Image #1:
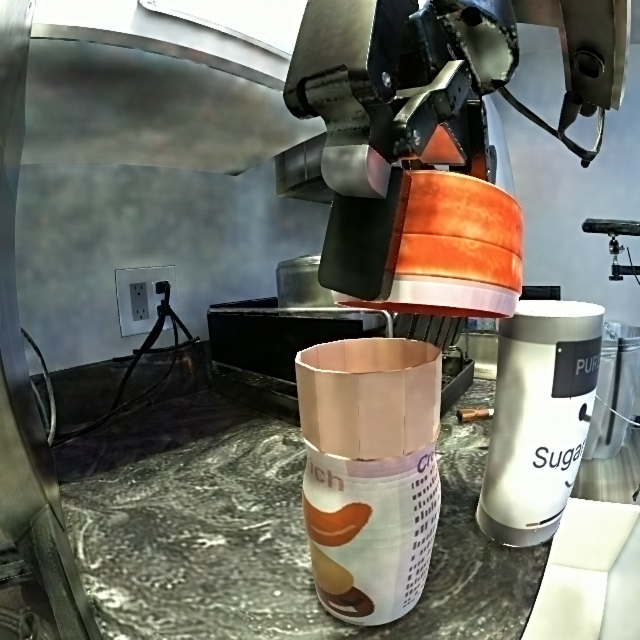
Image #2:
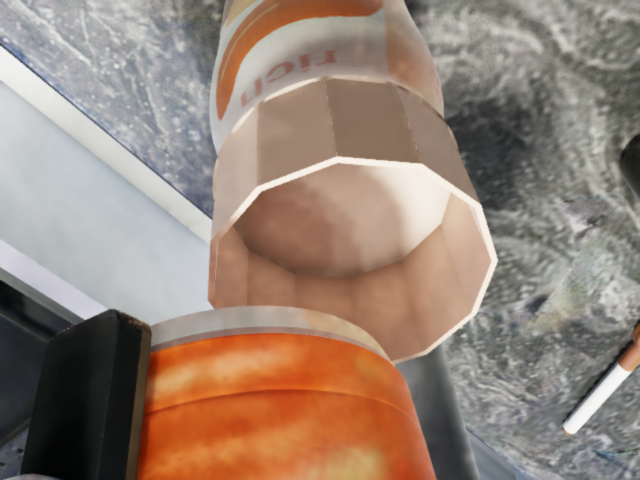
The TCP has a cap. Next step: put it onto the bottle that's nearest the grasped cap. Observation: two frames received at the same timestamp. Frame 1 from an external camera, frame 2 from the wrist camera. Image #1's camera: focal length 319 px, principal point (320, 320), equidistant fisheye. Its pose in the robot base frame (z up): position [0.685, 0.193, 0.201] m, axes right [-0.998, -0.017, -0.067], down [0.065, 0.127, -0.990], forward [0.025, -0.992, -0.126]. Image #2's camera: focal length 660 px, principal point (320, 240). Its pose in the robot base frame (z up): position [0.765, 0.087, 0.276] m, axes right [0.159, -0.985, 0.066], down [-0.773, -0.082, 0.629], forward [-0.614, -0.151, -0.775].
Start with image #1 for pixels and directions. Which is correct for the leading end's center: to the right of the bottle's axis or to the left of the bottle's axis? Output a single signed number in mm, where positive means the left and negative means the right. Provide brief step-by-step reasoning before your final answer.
Leading end at (423, 310), bottle at (368, 351)
Gap along the axis ≈ 19.5 mm
Pushed straight on, it lands at (423, 362)
Its miss has a component of 55.2 px to the right
Scale that way ≈ 2.44 px/mm
Offset = 55.2 / 2.44 = 22.6 mm
Answer: -22.6

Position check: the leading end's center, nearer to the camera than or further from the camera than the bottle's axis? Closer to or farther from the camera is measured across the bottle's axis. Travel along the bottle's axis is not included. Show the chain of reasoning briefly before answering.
Image #1: leading end at (423, 310), bottle at (368, 351)
Image #2: leading end at (236, 398), bottle at (351, 280)
Let g be the gap along the axis, d the offset away from image #1's camera, and s the offset to the right in image #1
s ≈ 22.6 mm
In image #1 it looks 14.1 mm out along the axis: 0.97 g + 0.23 d - 0.02 s = 14.1
In image #2 it looks -27.8 mm across the axis (right is positive): 0.87 d - 0.49 s = -27.8
Solving: g = 19.6 mm, d = -19.2 mm
Answer: Nearer

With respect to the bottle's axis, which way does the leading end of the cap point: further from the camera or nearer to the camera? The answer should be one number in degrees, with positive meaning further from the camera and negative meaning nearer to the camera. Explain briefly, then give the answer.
Leading end at (423, 310)
30 mm back along its center line: (427, 231)
If it were straight, that would be at (418, 228)
The difference has a component of 2.1 px further from the camera
At about 0.46 px/mm, that's 2.1 / 0.46 = 4.6 mm
Its rear end leans asin(4.6 / 30) = 9° that way, so its leading end points nearer to the camera
Answer: -9
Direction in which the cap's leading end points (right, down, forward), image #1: [-0.08, 1.00, 0.01]
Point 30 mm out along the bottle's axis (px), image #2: (368, 389)
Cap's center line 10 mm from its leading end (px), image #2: (240, 443)
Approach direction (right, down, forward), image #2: [-0.07, -0.63, 0.77]
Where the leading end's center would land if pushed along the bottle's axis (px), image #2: (238, 330)

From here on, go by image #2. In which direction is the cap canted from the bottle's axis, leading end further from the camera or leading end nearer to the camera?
Nearer

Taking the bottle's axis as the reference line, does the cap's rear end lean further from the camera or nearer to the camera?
Further
